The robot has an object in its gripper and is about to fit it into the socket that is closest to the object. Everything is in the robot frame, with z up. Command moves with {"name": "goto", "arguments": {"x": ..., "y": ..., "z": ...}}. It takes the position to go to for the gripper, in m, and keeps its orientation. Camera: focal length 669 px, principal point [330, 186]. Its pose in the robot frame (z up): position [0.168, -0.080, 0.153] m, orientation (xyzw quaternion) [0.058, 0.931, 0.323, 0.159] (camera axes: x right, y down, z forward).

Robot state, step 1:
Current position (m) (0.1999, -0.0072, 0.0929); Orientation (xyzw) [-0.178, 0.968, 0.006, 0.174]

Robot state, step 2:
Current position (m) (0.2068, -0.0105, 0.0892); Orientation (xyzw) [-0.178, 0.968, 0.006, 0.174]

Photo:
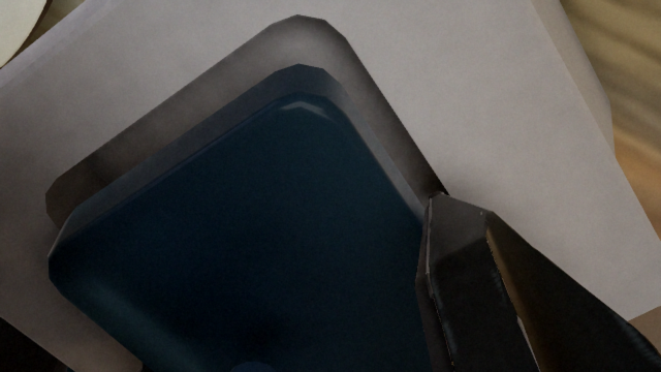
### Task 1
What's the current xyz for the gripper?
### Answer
(0.2068, -0.0105, 0.0892)
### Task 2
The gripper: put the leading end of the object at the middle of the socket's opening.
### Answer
{"name": "goto", "arguments": {"x": 0.2071, "y": -0.0126, "z": 0.0864}}
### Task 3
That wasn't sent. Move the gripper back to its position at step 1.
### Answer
{"name": "goto", "arguments": {"x": 0.1999, "y": -0.0072, "z": 0.0929}}
